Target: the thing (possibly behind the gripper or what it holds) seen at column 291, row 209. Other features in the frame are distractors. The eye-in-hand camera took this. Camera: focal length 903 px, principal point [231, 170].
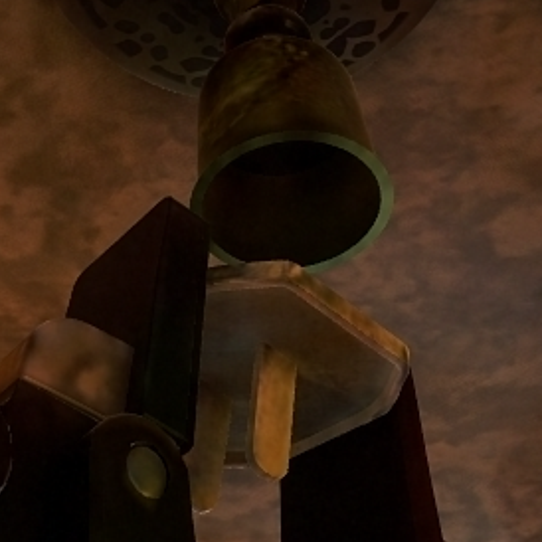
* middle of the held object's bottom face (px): [245, 364]
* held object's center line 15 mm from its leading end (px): [232, 463]
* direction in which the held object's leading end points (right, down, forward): [0.11, -0.66, 0.75]
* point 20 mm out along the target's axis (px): [307, 319]
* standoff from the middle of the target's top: 19 mm
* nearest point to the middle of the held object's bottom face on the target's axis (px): [306, 312]
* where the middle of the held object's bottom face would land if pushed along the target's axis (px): [237, 261]
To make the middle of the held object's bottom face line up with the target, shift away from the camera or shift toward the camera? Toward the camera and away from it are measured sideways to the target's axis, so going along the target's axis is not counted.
toward
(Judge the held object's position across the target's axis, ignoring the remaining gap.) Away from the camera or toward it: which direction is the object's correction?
Toward the camera.
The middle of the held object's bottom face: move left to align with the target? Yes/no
no
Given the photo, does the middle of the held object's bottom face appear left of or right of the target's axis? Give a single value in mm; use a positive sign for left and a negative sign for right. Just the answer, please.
9
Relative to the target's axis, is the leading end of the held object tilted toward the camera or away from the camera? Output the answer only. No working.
away
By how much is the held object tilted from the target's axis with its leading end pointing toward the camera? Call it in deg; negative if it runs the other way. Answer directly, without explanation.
-2
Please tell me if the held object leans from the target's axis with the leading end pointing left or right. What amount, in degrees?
right, 9°
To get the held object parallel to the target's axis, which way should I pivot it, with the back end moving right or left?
right
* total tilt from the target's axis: 10°
